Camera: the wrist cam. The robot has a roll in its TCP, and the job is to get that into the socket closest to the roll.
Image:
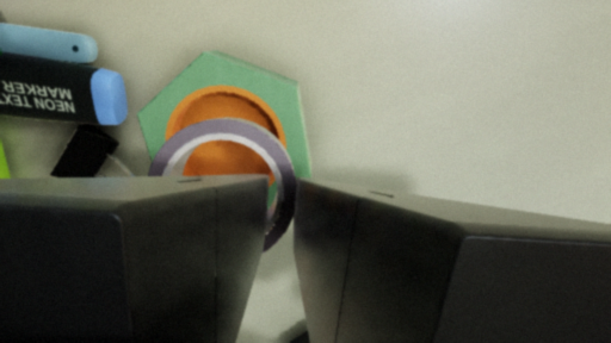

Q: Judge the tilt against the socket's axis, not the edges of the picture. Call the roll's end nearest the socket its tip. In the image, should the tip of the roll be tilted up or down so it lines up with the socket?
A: up

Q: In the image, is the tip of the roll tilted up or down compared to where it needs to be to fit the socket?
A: down

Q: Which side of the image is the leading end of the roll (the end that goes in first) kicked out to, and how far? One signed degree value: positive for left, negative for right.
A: 5.0°

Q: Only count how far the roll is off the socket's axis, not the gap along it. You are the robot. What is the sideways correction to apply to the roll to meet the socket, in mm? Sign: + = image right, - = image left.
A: -9 mm

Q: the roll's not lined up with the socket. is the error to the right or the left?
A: to the right
